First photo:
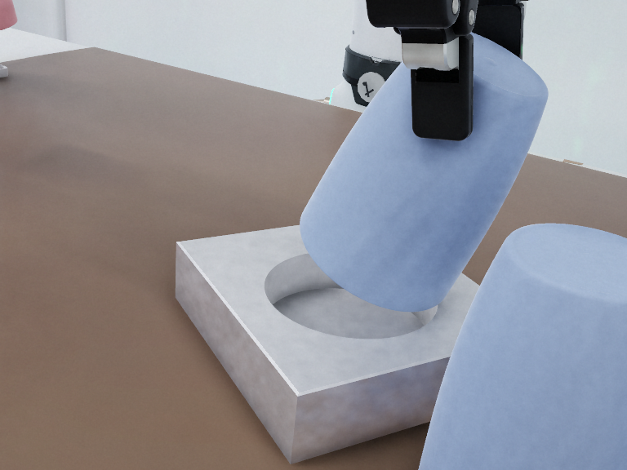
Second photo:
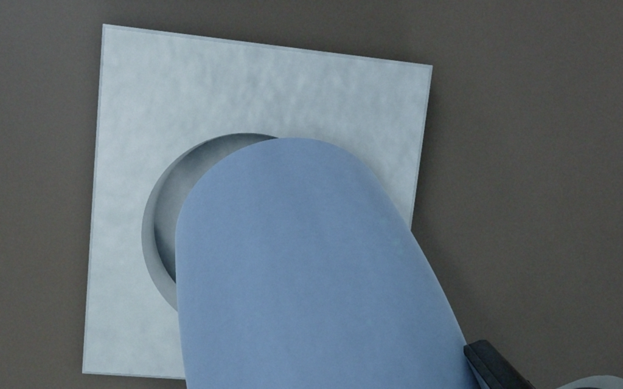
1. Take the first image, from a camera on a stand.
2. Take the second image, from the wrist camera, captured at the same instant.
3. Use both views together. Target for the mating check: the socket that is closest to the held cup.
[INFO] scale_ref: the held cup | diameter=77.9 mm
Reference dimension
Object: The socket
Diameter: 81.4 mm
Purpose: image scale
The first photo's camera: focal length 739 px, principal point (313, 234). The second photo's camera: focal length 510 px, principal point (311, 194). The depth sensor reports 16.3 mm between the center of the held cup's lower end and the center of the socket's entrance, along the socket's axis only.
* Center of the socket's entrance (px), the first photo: (351, 290)
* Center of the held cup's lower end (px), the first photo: (375, 251)
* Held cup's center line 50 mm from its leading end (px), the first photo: (425, 169)
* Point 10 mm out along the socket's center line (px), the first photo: (353, 271)
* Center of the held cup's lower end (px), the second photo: (286, 237)
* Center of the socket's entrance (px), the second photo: (247, 237)
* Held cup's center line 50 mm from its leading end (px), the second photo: (316, 332)
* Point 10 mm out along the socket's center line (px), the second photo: (246, 242)
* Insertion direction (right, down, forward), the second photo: [-0.09, -0.13, 0.99]
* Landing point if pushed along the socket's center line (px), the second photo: (284, 228)
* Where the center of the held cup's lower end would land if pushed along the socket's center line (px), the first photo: (370, 281)

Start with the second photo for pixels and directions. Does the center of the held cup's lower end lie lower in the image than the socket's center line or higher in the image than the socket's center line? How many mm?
Higher, 3.1 mm

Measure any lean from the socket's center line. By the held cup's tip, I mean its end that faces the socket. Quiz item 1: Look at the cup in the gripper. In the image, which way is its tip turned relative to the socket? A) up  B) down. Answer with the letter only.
A

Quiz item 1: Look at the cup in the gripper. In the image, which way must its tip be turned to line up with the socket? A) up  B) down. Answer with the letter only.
B

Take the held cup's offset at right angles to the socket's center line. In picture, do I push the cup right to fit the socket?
No

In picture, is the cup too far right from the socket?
Yes

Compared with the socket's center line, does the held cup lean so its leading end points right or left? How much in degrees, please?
Left, 7 degrees

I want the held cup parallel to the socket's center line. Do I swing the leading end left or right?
Right

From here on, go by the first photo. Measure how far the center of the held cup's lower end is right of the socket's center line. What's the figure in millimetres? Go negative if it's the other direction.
8.7

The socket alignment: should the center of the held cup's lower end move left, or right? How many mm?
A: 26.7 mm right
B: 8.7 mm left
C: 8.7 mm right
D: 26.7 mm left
B

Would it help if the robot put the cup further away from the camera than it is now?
No

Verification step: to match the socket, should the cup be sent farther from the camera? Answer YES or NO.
NO

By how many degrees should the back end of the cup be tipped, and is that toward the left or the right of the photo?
19°, toward the left.

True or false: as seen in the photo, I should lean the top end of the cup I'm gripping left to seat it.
True
